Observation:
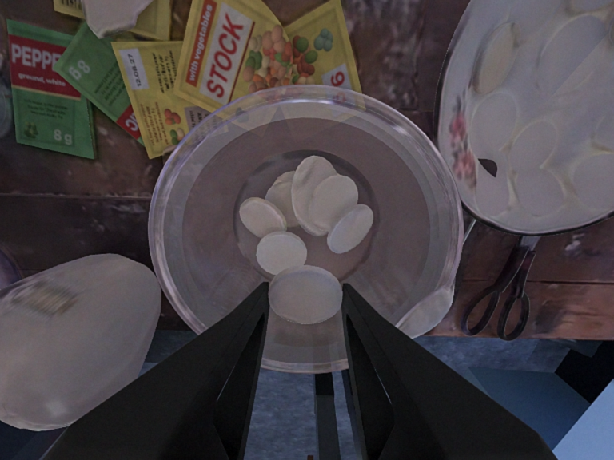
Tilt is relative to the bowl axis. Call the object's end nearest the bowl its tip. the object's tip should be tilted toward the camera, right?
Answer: no
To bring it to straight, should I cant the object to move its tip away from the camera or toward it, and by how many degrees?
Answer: Tip away from the camera, 11.4°
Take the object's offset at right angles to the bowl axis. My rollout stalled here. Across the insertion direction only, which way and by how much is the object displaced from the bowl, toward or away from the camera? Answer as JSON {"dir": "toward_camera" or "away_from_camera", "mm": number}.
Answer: {"dir": "away_from_camera", "mm": 10.4}
